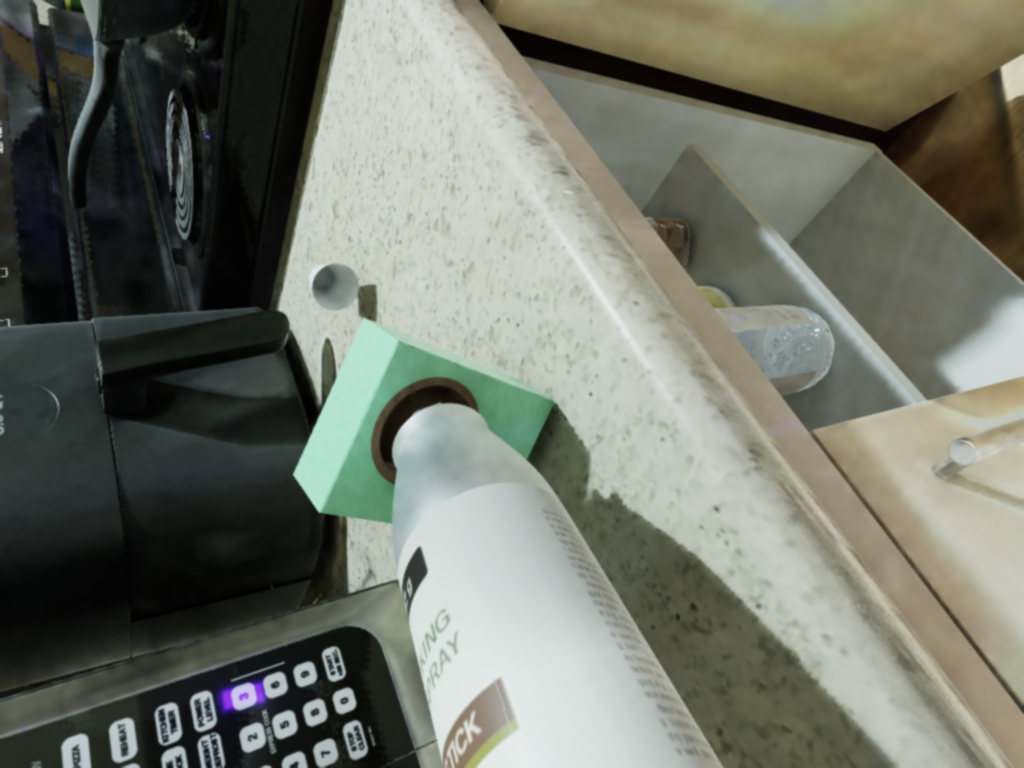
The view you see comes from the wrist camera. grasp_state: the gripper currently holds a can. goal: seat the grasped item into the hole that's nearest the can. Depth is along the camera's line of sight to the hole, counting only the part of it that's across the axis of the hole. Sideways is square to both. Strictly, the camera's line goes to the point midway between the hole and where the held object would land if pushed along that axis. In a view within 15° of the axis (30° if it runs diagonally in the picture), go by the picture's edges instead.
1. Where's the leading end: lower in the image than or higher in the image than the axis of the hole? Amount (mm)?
higher, 2.6 mm
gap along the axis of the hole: 8.6 mm
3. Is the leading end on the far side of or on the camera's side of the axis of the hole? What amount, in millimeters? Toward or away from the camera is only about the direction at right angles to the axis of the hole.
camera's side, 4.9 mm
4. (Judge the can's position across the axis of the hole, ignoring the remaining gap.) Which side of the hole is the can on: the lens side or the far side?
the lens side
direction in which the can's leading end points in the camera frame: [-0.32, -0.48, 0.82]
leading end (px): [435, 431]
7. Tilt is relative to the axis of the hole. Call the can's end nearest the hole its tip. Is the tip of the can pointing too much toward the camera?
No
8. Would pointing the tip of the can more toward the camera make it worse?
No
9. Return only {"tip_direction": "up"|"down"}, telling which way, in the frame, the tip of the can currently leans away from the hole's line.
{"tip_direction": "up"}
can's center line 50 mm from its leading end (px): [471, 518]
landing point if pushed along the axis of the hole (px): [424, 422]
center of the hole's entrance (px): [428, 434]
